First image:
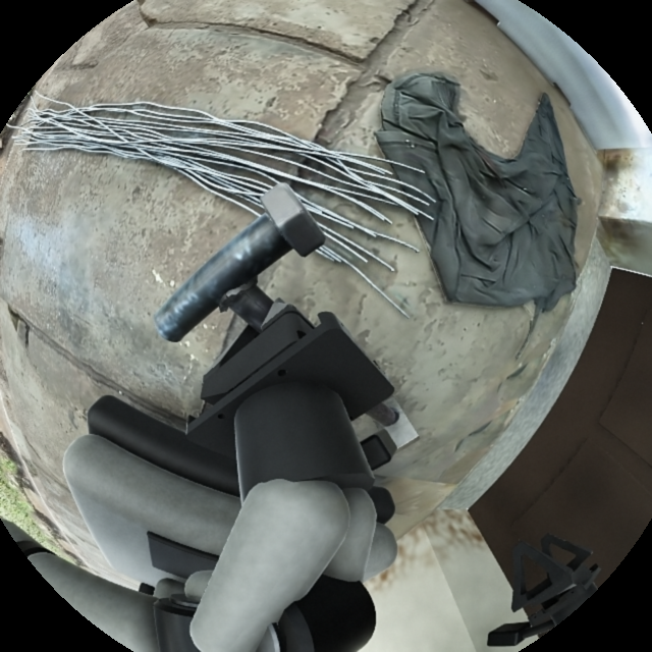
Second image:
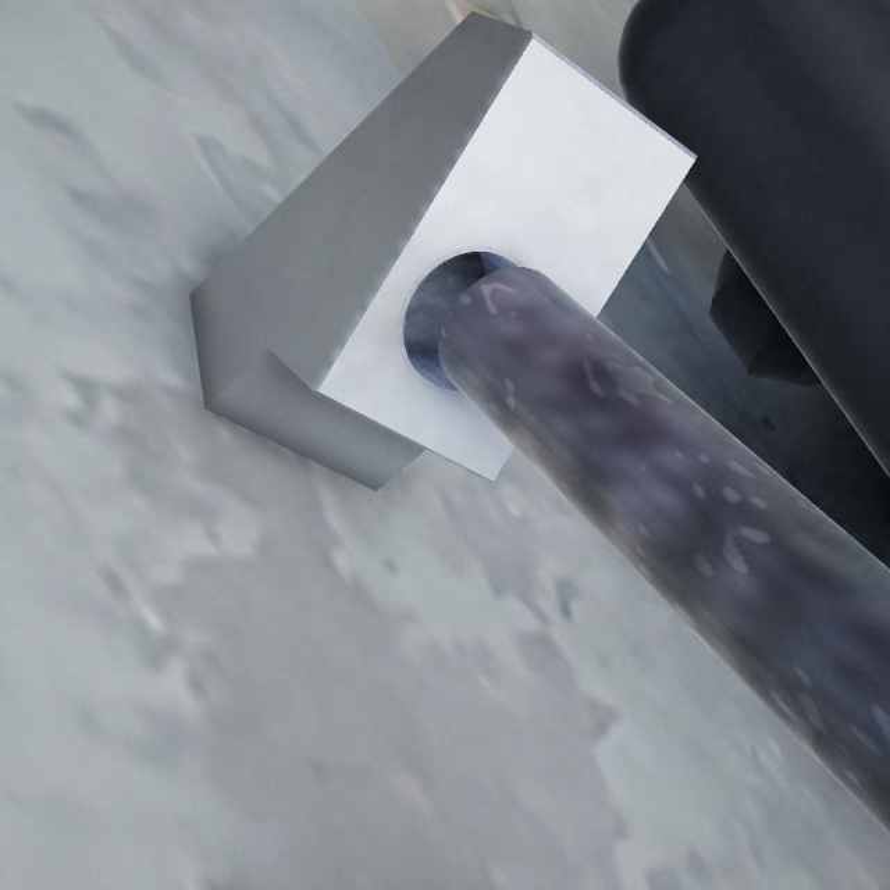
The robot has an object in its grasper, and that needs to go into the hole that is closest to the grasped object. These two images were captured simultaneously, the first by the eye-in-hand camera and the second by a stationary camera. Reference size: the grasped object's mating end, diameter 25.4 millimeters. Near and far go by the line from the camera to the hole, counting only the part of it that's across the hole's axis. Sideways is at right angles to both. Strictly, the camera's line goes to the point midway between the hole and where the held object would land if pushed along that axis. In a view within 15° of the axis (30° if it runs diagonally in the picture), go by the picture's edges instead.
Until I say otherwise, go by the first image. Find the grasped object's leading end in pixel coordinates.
(387, 418)
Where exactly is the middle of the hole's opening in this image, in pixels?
(389, 415)
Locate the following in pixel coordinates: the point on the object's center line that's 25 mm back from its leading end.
(380, 412)
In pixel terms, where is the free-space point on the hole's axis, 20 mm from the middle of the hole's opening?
(387, 411)
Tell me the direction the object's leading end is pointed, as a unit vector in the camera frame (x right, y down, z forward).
[0.55, 0.57, 0.61]
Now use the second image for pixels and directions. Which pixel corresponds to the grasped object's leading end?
(499, 329)
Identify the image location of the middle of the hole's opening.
(469, 322)
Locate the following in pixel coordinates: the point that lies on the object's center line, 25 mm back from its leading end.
(572, 398)
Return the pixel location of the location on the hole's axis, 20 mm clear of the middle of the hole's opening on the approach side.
(522, 359)
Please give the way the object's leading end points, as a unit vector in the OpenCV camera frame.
[-0.46, -0.52, 0.72]
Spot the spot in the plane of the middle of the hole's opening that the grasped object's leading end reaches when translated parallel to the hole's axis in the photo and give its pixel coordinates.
(493, 325)
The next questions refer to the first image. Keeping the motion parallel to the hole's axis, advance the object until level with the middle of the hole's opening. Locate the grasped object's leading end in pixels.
(387, 418)
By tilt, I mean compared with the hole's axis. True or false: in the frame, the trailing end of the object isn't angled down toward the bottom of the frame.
True
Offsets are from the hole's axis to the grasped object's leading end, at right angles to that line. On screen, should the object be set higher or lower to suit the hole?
higher
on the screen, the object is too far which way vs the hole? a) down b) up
a
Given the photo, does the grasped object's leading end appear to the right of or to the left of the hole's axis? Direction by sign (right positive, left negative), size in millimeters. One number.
-3.6
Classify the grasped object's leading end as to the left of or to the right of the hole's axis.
left
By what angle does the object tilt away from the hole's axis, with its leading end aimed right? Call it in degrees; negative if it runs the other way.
9
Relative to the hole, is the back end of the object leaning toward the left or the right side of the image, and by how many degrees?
Toward the left side, 9 degrees
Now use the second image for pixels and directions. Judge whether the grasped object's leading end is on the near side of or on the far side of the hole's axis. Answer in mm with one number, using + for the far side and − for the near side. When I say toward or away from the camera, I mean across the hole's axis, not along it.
4.5
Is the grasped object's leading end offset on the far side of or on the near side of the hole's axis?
far side
